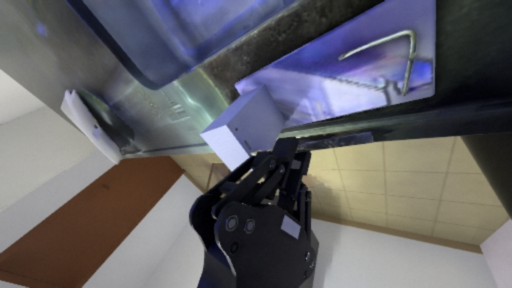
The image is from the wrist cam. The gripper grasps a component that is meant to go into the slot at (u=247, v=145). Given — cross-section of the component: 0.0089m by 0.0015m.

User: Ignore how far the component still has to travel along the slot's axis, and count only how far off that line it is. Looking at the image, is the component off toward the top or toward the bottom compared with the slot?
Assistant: It's off toward the bottom of the image.

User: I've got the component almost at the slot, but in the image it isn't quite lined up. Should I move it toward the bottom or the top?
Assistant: top

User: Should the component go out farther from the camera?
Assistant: No
